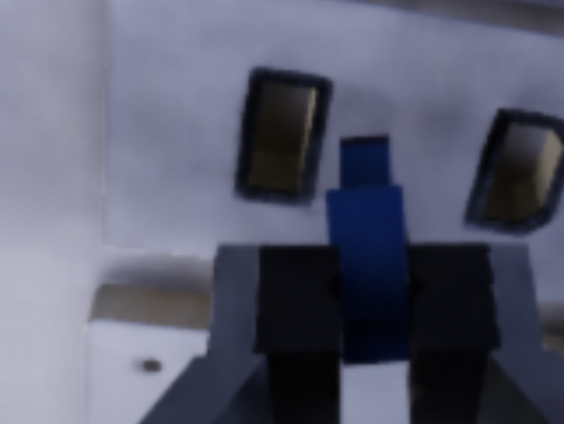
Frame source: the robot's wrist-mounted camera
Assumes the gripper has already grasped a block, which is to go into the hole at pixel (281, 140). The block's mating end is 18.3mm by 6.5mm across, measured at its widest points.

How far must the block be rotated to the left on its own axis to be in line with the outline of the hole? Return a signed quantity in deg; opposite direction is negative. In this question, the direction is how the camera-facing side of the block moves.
-16
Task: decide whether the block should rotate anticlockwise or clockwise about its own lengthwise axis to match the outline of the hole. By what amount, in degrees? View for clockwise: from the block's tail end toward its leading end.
16° clockwise
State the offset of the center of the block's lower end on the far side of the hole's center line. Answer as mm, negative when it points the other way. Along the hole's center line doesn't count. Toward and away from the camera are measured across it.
-2.9
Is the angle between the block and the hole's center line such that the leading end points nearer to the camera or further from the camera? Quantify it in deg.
9° nearer
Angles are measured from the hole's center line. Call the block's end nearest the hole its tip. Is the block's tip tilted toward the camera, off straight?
Yes.
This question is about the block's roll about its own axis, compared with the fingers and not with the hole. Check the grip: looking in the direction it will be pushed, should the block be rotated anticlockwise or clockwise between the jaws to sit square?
It should be rotated clockwise between the jaws.
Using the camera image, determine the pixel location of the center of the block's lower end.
(371, 184)
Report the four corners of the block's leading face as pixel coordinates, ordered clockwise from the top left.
(339, 138), (389, 134), (400, 225), (355, 229)
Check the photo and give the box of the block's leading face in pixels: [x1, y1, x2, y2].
[339, 134, 400, 229]
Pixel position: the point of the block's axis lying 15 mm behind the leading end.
(373, 269)
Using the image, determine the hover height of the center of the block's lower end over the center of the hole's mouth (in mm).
13.4
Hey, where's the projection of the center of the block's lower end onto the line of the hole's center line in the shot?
(277, 197)
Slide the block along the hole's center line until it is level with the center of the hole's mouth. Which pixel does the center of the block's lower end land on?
(370, 128)
